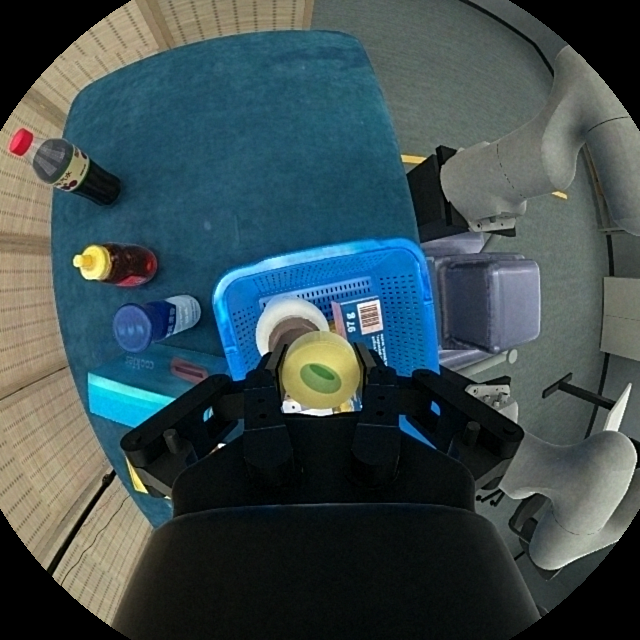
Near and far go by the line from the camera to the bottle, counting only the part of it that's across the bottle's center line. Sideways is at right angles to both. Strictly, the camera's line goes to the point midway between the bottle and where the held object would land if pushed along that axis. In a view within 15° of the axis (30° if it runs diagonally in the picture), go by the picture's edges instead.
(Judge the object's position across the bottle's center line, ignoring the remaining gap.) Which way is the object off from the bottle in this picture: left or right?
right

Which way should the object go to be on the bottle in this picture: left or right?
left

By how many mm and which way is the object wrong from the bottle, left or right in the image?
9.0 mm right

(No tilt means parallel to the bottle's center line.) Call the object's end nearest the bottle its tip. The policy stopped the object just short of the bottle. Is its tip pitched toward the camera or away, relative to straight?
Its tip is pitched toward the camera.

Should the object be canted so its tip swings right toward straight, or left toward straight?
Left

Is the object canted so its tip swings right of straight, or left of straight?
Right

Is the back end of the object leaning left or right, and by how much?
Left, 12°
